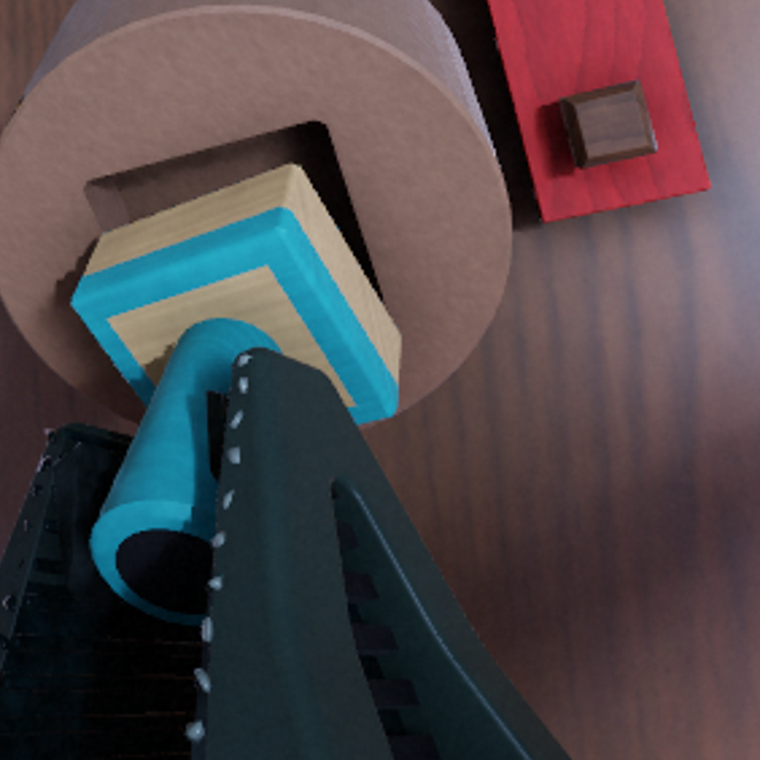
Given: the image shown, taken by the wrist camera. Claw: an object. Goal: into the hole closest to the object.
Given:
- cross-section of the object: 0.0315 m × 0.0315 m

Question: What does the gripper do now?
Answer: Tilt the object's back end 6° right and 4° closer to the camera, pivoting on its leading end. Turn it 11° clockwise, as seen from its back end. Shift the object 1.9 mm left. Then guide it straight in.
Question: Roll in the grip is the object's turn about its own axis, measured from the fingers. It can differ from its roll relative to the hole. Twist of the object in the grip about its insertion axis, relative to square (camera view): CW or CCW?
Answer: CW
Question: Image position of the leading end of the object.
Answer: (249, 283)
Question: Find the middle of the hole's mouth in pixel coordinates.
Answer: (238, 255)
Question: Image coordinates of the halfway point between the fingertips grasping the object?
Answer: (176, 383)
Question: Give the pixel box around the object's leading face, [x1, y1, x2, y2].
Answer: [98, 155, 405, 390]
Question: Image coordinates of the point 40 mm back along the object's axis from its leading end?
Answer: (190, 516)
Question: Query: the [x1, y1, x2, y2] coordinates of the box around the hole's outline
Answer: [79, 117, 392, 372]
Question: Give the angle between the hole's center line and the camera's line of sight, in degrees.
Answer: 34°
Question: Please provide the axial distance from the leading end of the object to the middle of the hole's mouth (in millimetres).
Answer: 5.4 mm
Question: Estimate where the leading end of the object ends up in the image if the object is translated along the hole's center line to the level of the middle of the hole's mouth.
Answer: (251, 261)
